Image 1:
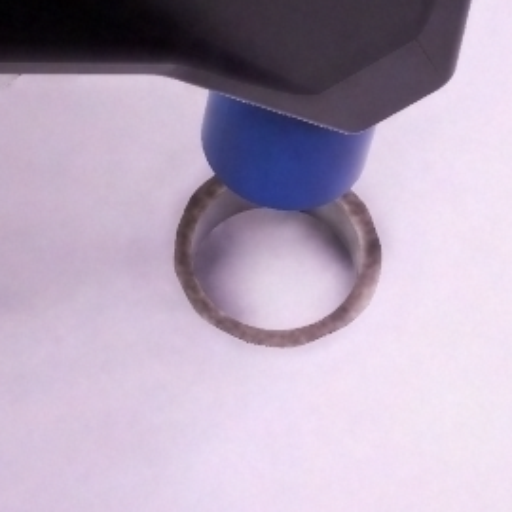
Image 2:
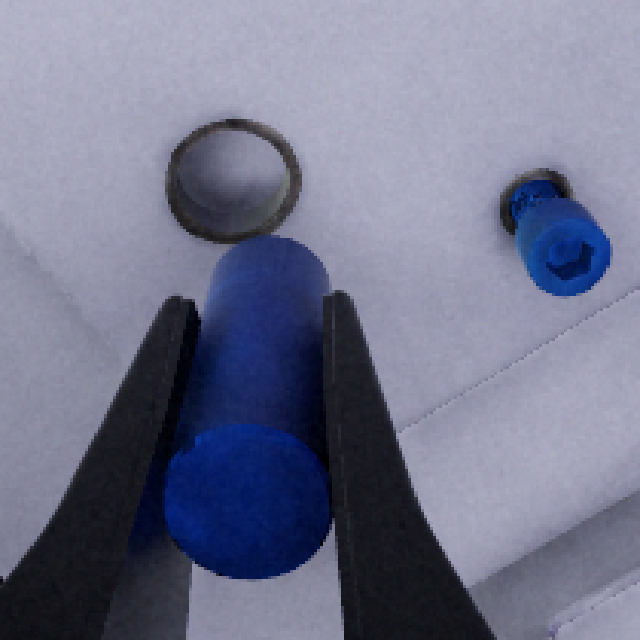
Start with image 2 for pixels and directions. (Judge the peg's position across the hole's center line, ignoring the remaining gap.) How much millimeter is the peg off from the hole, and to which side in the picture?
3.7 mm to the right
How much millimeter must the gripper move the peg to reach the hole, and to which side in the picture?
3.7 mm to the left
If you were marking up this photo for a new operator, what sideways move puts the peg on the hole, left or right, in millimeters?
Left, 3.7 mm
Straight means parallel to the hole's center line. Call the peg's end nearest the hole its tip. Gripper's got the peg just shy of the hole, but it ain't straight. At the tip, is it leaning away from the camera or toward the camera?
Away
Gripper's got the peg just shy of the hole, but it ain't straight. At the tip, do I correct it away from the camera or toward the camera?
Toward
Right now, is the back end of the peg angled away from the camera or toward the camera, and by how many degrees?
Toward the camera, 6 degrees
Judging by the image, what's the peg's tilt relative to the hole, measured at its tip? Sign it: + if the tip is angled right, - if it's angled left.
6°
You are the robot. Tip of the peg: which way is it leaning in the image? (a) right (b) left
a
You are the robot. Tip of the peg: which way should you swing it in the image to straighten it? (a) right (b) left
b
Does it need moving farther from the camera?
No.
